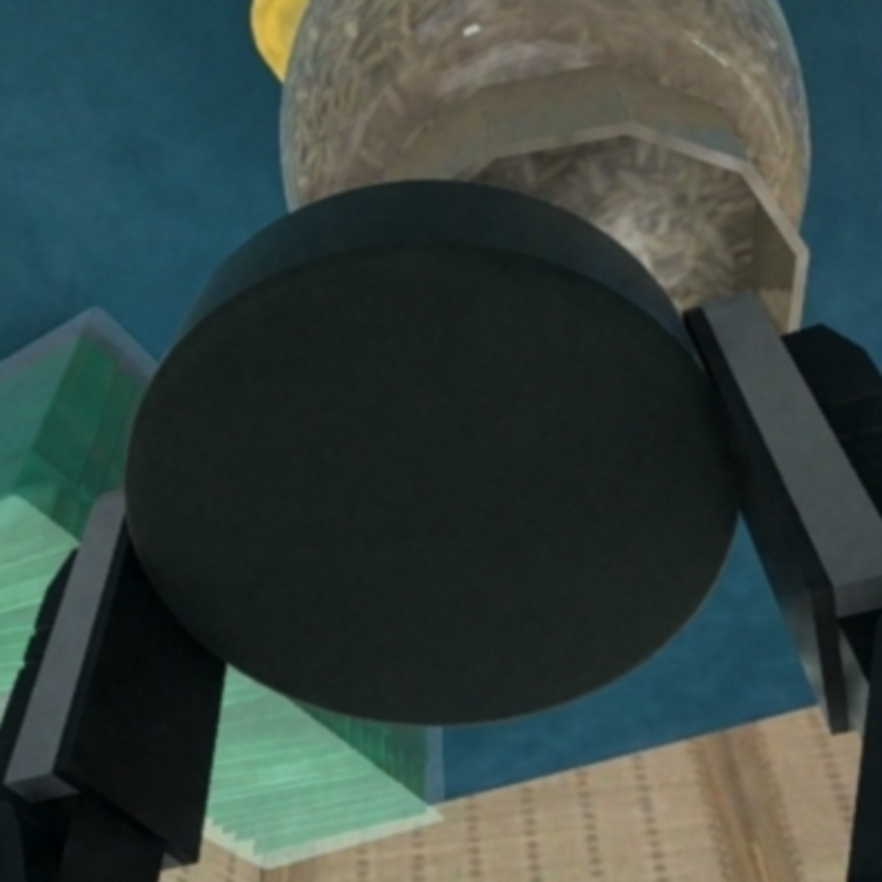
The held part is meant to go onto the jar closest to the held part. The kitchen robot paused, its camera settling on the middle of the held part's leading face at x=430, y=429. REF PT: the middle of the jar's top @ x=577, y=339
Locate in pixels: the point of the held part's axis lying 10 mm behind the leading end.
x=429, y=480
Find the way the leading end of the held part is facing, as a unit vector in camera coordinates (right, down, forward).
[0.03, -0.56, 0.83]
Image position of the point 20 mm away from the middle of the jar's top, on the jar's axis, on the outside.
x=604, y=450
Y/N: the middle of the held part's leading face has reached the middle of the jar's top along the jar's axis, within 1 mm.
No
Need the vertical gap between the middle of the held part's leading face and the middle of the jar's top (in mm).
10.9
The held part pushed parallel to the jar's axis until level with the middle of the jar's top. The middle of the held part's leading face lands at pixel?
x=428, y=372
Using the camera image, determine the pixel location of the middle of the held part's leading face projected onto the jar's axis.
x=590, y=396
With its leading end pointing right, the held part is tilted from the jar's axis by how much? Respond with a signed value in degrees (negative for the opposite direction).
1
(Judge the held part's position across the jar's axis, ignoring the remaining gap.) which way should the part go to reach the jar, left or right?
right
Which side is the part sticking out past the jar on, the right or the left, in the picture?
left
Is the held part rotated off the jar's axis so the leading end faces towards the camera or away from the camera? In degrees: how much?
9° away
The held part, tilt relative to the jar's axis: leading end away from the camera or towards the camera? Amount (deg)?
9° away
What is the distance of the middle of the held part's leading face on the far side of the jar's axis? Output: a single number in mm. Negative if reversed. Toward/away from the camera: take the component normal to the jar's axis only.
1.9
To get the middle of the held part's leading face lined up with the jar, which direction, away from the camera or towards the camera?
Towards
